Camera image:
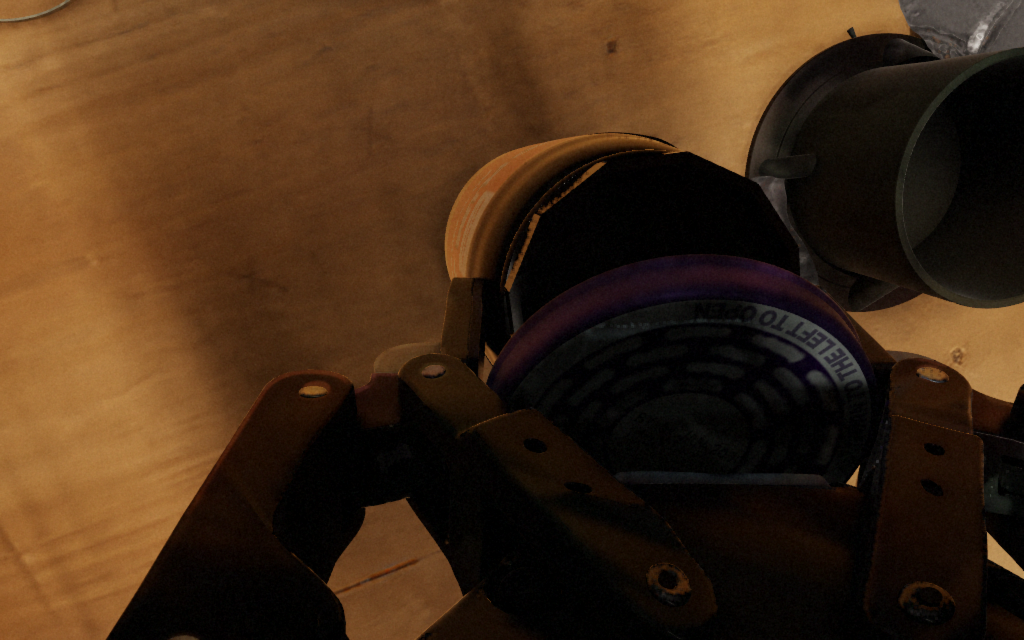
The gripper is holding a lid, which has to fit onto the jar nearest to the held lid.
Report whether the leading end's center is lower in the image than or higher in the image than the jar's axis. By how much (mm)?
lower, 16.0 mm
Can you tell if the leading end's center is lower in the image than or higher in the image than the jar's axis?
lower
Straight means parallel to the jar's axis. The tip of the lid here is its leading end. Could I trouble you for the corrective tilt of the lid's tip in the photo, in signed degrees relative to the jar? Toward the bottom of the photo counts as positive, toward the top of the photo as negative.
+24°
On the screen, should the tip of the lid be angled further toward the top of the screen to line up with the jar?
No
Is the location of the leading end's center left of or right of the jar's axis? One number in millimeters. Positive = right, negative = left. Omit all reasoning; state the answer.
-3.8
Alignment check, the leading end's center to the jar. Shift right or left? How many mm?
right, 3.8 mm
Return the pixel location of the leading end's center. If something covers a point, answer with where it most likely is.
[669, 413]
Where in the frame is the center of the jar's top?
[661, 307]
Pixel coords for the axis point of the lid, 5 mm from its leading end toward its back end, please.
[674, 434]
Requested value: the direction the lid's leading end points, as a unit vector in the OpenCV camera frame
[-0.01, -0.59, 0.81]
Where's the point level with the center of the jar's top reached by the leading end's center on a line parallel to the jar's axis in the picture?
[640, 386]
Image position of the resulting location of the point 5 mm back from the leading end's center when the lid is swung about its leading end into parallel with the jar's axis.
[679, 423]
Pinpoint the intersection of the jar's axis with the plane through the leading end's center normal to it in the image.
[694, 325]
